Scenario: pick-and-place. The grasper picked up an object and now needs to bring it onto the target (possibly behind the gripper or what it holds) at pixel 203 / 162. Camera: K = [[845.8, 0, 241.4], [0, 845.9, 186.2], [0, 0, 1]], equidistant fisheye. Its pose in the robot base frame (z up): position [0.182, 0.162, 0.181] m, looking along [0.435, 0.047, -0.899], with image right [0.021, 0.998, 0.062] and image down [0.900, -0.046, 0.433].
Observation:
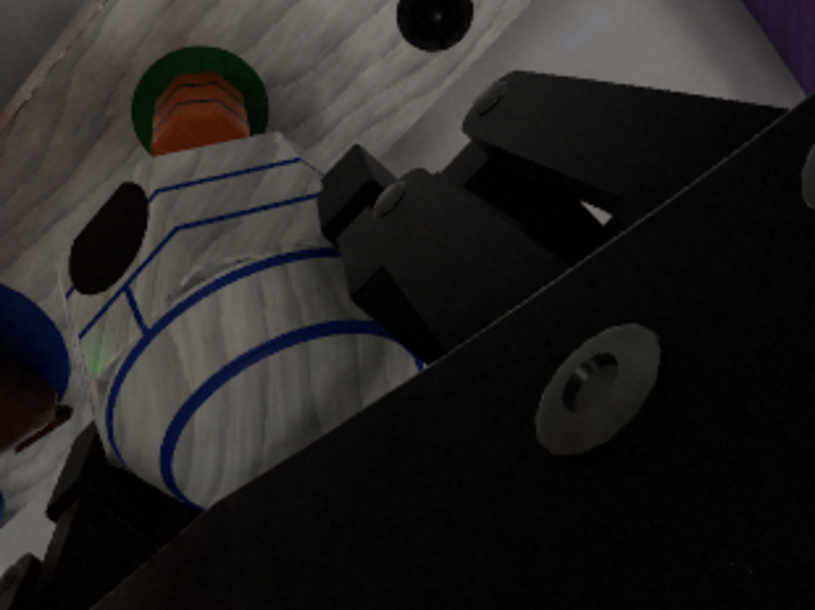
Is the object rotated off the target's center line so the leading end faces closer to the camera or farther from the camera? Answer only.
closer
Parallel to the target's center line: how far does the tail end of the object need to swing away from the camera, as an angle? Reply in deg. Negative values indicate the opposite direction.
-10
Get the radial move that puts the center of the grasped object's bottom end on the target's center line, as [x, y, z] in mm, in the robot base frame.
[-2.4, -0.8, 0.0]
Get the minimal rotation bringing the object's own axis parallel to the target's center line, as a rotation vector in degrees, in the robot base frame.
[17, -10, 0]
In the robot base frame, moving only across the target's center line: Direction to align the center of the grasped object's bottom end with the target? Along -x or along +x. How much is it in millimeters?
2.4 mm -x
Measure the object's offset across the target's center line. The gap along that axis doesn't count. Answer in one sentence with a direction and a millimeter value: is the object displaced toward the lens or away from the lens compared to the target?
It is displaced 2.5 mm away from the lens.
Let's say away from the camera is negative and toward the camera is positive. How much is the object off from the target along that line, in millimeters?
-2.5 mm
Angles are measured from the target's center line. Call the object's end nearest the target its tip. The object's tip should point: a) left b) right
b
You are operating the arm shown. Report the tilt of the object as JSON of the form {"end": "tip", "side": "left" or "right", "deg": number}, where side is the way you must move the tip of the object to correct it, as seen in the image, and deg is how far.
{"end": "tip", "side": "right", "deg": 17}
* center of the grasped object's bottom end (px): [215, 273]
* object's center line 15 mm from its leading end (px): [260, 357]
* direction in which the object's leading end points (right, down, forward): [-0.35, -0.55, 0.76]
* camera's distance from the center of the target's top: 12.8 cm
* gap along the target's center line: 28.1 mm
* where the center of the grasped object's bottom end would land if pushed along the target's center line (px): [209, 176]
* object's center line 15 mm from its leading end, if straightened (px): [220, 345]
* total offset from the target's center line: 2.6 mm
